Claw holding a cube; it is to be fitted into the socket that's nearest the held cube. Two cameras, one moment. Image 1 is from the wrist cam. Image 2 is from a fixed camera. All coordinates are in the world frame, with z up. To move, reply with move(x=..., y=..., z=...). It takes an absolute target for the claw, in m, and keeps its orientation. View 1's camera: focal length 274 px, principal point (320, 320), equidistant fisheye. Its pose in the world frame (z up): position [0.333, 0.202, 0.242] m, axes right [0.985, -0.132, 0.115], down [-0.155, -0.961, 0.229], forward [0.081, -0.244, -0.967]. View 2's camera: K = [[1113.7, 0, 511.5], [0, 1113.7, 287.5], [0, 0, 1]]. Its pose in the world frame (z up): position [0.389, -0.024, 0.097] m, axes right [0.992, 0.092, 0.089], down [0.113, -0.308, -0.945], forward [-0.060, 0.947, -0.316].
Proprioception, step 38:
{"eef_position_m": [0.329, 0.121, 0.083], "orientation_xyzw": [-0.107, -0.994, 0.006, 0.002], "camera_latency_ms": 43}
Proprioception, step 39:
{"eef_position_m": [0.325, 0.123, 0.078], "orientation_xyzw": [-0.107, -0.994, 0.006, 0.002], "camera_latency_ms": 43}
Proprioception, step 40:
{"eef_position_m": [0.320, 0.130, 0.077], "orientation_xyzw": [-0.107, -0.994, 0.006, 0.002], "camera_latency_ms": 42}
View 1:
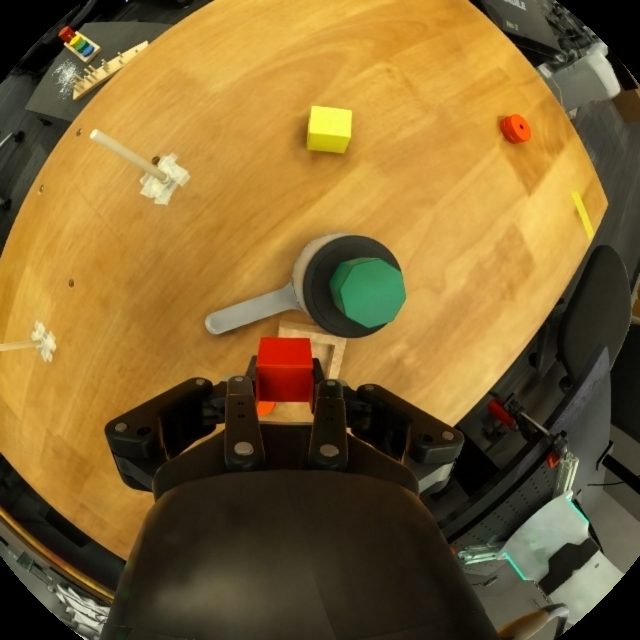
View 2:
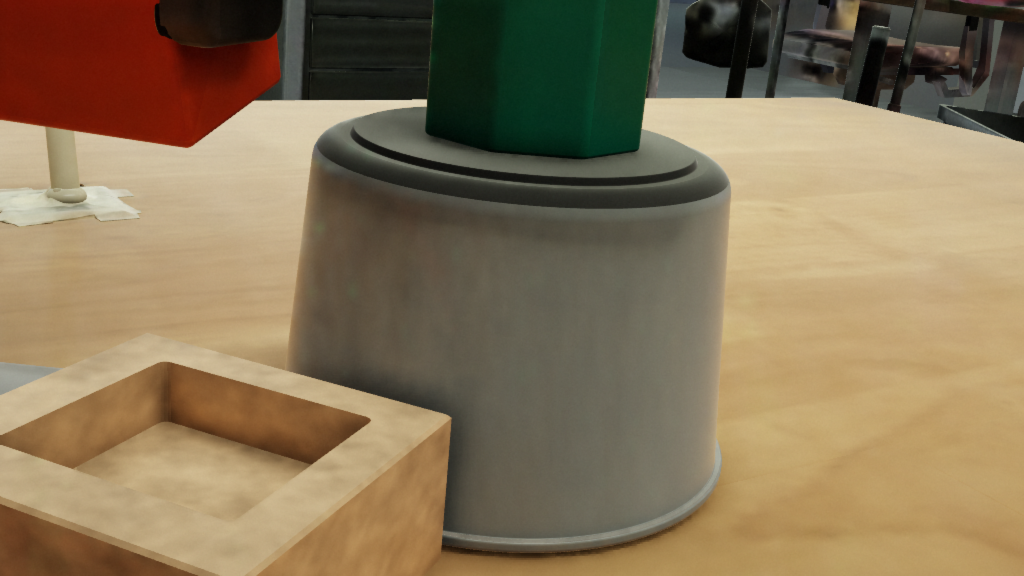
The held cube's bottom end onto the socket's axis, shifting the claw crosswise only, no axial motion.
move(x=0.337, y=0.106, z=0.077)
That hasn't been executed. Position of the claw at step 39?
[0.325, 0.123, 0.078]
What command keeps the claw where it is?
move(x=0.320, y=0.130, z=0.077)
